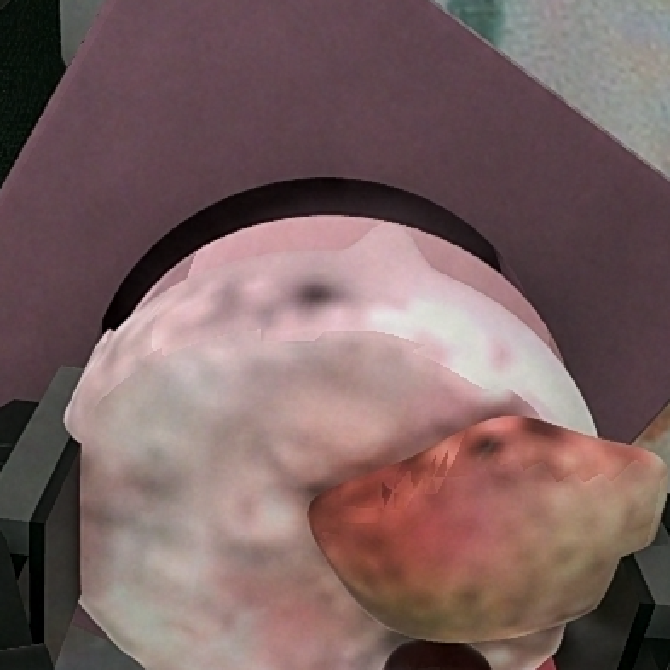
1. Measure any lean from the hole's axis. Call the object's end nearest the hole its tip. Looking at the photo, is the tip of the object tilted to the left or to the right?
To the right.
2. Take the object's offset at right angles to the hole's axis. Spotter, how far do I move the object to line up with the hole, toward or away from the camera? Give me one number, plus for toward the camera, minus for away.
-5.8 mm
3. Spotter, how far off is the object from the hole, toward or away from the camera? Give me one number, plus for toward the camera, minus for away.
+5.8 mm
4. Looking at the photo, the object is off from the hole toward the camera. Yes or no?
Yes
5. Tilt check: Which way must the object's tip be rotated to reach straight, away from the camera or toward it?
The tip must be rotated 6° away from the camera.
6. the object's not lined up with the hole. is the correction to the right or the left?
to the left
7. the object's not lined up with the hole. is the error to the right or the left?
to the right
